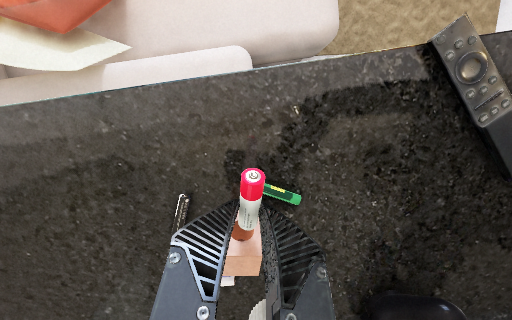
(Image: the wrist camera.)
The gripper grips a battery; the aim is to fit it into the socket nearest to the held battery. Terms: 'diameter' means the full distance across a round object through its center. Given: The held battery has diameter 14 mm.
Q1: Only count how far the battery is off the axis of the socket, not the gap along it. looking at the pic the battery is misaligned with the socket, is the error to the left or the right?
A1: to the right
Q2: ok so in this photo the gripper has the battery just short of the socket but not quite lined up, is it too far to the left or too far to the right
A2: too far to the right
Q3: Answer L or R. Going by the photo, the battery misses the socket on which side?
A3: R
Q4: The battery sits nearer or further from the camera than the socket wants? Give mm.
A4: Nearer, 5 mm.
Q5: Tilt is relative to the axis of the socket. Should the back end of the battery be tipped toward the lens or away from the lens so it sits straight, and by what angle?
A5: Away from the lens, 2°
